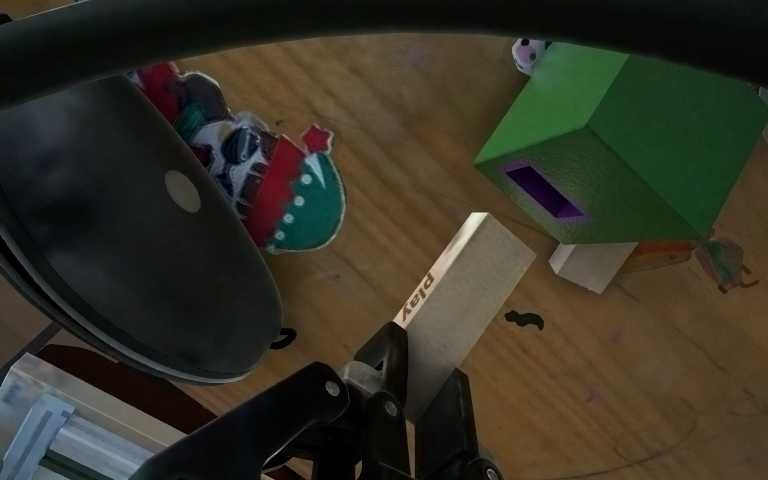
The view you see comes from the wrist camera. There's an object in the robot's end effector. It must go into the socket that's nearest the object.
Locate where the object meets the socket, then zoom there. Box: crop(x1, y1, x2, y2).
crop(330, 120, 680, 470)
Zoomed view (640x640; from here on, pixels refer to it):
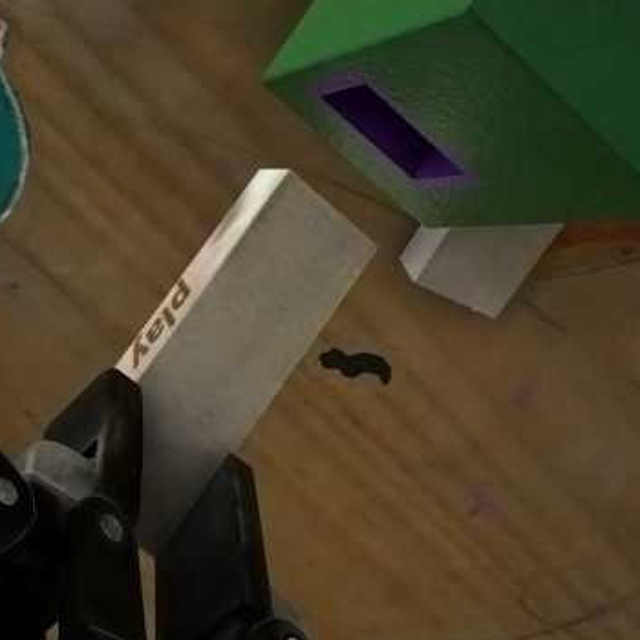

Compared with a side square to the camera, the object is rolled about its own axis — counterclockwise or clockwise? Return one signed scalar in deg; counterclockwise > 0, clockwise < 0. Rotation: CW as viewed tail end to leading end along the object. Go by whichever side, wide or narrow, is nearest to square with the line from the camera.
-25

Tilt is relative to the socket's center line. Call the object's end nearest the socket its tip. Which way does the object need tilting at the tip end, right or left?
Left

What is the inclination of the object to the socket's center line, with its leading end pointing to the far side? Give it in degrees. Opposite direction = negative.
-5

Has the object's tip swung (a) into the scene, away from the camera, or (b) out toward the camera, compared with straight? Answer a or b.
b

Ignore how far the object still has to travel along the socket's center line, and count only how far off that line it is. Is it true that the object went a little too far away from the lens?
Yes

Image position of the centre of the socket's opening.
[390, 134]

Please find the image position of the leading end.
[318, 206]

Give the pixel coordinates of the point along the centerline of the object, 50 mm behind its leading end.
[173, 410]

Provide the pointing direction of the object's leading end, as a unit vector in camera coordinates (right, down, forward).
[0.60, -0.79, 0.13]

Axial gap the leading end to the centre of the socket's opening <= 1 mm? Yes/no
No

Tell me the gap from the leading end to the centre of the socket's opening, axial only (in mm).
14.7 mm

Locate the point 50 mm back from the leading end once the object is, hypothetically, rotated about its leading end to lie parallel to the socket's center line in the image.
[184, 417]

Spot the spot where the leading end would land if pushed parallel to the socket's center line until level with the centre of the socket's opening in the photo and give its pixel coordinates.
[355, 149]

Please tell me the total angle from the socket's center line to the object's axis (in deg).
5°

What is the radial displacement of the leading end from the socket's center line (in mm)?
14.5 mm
